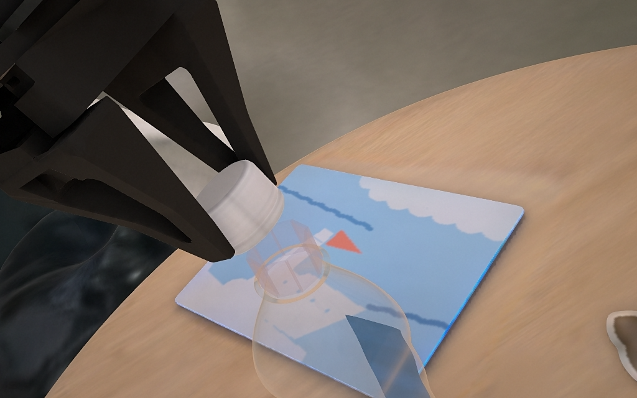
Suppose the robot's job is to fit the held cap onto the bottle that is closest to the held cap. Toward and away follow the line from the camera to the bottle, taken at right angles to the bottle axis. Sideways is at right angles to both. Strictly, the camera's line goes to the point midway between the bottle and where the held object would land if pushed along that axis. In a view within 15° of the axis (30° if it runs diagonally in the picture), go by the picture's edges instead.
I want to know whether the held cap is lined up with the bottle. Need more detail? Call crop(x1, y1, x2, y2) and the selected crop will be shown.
crop(160, 150, 330, 320)
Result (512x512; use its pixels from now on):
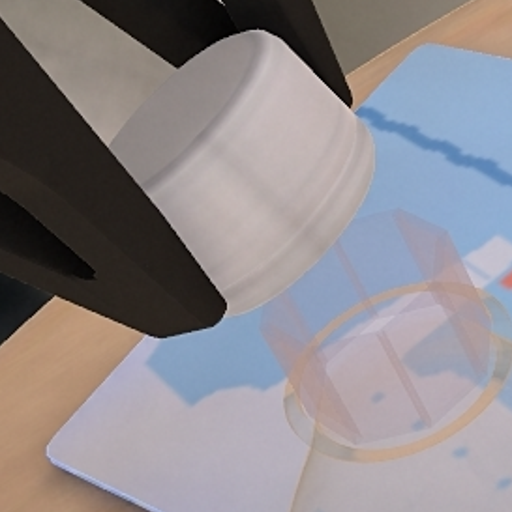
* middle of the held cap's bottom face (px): (290, 229)
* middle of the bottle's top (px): (353, 279)
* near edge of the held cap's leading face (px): (307, 277)
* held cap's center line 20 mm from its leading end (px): (181, 125)
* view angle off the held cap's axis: 69°
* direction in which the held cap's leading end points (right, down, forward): [0.64, 0.66, 0.39]
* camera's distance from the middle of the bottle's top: 26.2 cm
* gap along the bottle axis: 9 mm
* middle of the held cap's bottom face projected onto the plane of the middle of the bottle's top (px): (318, 279)
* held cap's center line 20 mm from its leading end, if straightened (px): (226, 110)
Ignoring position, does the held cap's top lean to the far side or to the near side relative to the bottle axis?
far side
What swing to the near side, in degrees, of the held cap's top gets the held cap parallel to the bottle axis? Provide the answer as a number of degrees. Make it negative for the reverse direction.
12
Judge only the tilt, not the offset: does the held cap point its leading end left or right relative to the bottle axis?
right
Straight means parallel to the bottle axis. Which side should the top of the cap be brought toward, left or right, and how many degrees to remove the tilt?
Right, 17°
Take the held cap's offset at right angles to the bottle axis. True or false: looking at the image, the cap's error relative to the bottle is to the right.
False
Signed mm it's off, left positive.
4 mm
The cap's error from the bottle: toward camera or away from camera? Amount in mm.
Away from camera, 4 mm.
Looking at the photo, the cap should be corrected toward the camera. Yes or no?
Yes
